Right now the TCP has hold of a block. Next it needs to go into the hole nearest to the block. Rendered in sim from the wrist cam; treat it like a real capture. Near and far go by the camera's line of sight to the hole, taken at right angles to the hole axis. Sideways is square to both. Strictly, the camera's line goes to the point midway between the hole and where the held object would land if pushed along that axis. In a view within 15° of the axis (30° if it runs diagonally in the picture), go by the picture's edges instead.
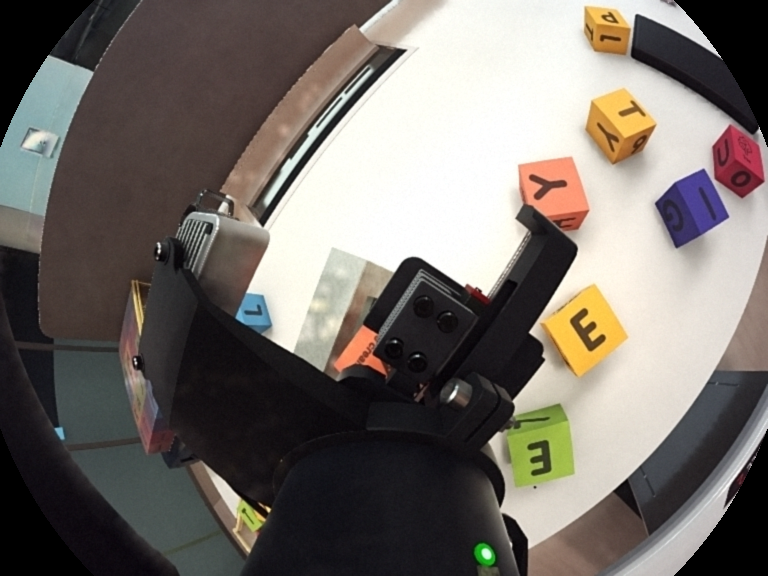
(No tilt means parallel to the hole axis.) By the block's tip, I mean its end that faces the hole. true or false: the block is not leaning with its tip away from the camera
false
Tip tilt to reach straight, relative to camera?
2° toward the camera.
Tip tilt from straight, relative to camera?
2° away from the camera.
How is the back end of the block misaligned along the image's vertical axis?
Tilted down
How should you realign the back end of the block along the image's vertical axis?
Tilt it up
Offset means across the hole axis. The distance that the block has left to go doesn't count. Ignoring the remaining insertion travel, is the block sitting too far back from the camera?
No.
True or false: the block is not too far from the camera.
True
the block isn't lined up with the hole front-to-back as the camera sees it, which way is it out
forward, toward the camera
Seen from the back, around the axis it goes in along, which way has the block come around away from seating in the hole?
Clockwise
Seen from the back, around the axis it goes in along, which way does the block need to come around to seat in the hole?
Counterclockwise
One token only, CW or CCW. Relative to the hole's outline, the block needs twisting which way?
CCW
